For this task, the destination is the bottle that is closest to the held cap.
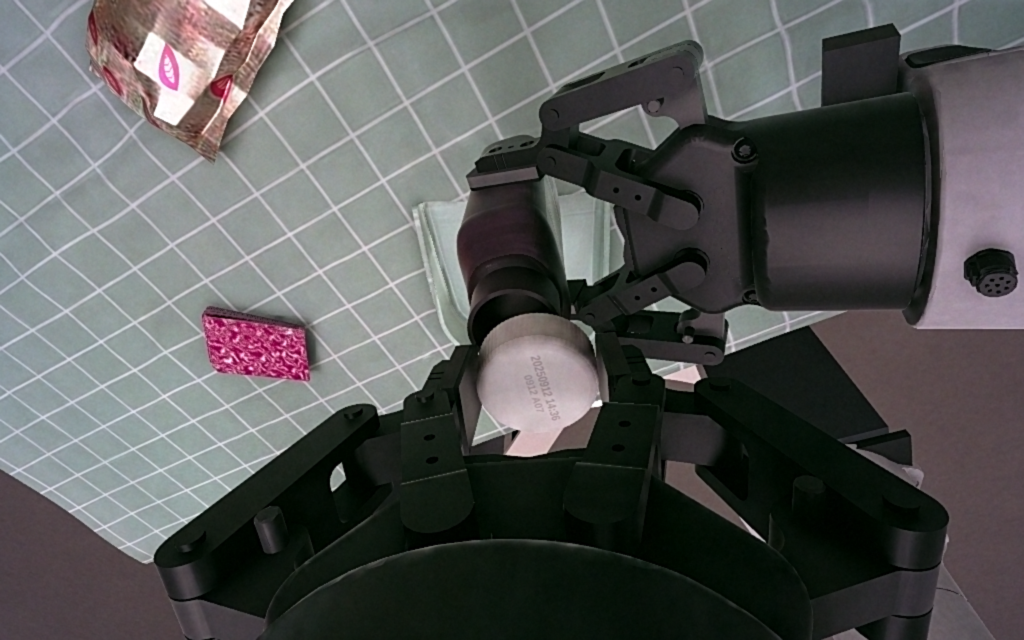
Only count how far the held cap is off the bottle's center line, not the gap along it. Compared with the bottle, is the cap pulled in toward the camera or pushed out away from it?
Pushed out
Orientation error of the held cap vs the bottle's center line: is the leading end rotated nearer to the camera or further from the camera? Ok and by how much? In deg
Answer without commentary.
0 degrees
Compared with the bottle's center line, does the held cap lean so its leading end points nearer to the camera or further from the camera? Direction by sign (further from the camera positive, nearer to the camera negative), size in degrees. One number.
0
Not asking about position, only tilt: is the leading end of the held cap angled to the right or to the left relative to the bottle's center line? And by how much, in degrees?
1 degree left
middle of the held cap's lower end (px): [536, 361]
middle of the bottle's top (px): [514, 330]
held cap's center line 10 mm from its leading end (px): [537, 379]
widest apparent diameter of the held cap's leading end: 117 px
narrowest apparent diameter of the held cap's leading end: 93 px
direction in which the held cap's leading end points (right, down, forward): [0.02, -0.54, 0.84]
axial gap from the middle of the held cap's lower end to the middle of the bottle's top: 10.8 mm
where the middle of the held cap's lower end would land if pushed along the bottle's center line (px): [536, 343]
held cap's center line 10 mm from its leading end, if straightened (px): [536, 379]
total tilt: 1 degree
